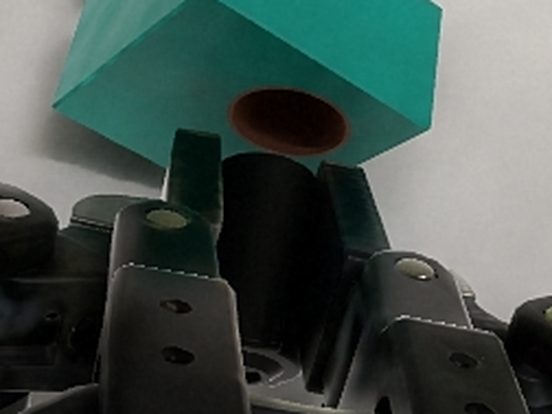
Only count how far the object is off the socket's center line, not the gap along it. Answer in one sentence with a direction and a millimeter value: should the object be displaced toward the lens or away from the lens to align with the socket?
It should be displaced 4.6 mm toward the lens.

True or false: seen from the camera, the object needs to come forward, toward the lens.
True

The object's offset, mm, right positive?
-1.9 mm

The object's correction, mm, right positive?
1.9 mm

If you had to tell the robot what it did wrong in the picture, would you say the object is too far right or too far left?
I'd say it's too far left.

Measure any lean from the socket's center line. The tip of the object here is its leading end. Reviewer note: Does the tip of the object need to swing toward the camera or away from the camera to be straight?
The tip needs to swing 2° away from the camera.

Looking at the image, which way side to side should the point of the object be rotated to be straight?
Right

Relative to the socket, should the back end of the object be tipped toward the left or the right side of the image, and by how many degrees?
Toward the left side, 2 degrees

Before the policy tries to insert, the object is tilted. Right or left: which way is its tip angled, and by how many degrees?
Left, 2 degrees
